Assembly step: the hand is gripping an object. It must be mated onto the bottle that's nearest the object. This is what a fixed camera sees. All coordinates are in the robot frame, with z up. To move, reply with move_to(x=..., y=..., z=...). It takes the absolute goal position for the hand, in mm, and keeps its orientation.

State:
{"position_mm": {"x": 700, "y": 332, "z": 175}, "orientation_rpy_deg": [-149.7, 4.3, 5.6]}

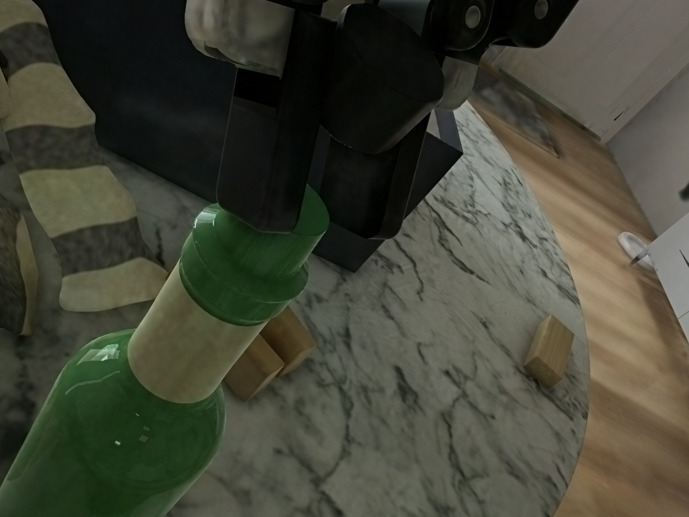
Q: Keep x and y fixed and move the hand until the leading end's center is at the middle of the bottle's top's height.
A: move_to(x=700, y=332, z=153)
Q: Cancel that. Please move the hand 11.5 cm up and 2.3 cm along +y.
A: move_to(x=700, y=355, z=290)
